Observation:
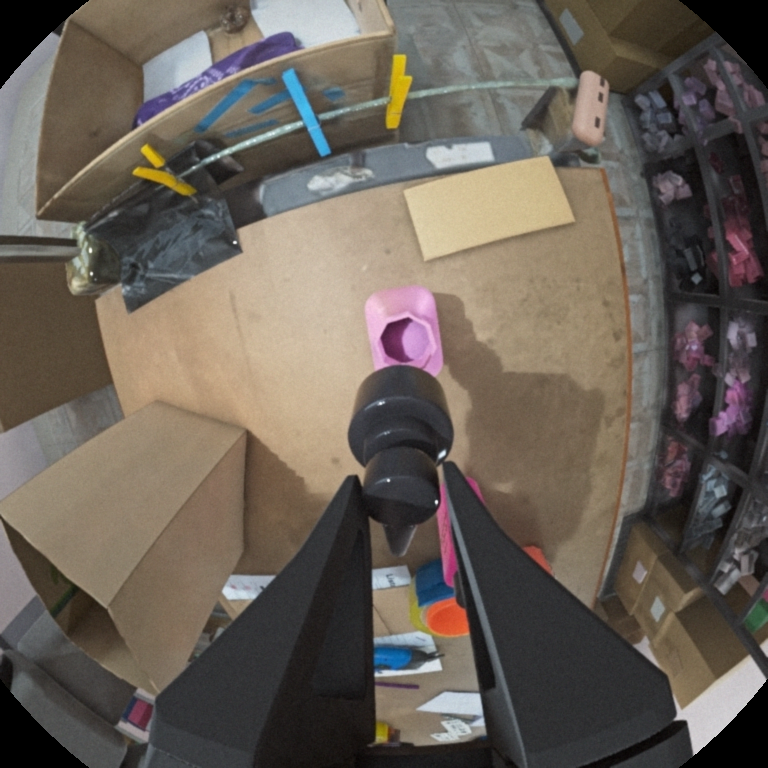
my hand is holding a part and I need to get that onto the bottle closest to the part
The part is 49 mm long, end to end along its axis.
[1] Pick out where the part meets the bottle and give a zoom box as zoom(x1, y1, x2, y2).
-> zoom(270, 260, 580, 570)
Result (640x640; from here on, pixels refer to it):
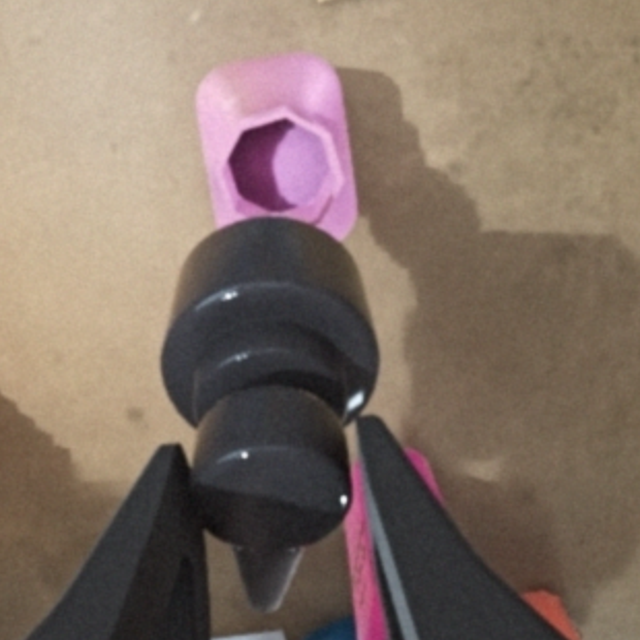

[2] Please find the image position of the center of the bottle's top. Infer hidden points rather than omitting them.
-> [279, 175]

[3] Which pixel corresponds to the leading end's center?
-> [269, 303]

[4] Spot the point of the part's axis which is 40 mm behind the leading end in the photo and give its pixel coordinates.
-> [270, 457]

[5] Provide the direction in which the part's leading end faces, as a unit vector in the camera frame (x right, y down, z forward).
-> [0.04, -0.47, 0.88]

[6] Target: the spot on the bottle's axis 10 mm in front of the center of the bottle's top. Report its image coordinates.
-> [280, 182]

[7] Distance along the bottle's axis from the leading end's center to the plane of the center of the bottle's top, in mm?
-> Can't tell exactly when looking along the axis: probably 35 to 51 mm. A look from the side would settle it.

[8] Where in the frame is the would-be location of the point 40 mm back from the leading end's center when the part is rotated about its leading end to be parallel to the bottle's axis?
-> [270, 405]

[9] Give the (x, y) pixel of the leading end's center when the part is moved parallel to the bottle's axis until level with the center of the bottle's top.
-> [269, 251]

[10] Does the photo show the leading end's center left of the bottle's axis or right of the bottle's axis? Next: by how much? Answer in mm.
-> left, 2.3 mm

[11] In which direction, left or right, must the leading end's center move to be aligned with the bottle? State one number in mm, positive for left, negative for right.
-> -2.3

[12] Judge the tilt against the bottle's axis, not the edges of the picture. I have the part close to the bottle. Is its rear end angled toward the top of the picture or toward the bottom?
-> Bottom

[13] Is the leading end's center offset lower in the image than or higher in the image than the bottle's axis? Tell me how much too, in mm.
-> lower, 18.0 mm

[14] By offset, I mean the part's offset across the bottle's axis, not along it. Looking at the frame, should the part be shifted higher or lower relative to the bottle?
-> Higher
